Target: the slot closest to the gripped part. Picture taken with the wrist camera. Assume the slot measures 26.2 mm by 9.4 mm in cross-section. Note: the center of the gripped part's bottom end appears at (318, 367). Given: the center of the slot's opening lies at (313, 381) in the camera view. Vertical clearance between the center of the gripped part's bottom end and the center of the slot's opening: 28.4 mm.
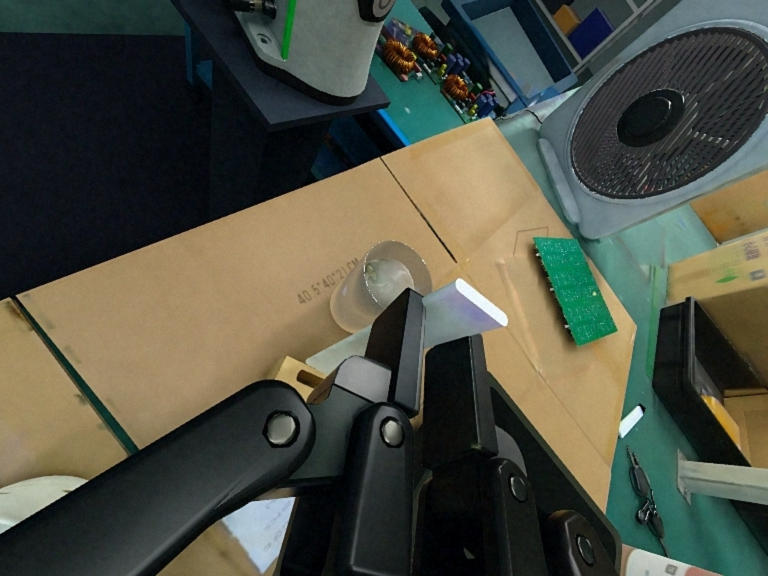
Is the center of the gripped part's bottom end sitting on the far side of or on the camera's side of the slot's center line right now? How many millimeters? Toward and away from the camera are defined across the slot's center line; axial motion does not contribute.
3.0 mm to the camera's side
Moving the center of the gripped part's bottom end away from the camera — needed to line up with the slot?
Yes
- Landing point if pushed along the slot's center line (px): (306, 371)
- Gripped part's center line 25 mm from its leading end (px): (330, 362)
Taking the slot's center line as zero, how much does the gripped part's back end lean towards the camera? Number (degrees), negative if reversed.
1
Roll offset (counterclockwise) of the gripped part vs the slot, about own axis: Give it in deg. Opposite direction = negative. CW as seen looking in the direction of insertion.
-3
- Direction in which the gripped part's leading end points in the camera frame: [-0.48, 0.33, 0.81]
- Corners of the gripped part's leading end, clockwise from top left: (307, 357), (332, 371), (329, 376), (304, 363)
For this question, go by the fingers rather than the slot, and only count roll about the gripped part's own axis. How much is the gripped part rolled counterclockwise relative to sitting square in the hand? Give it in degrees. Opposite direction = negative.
-2
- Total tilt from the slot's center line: 1°
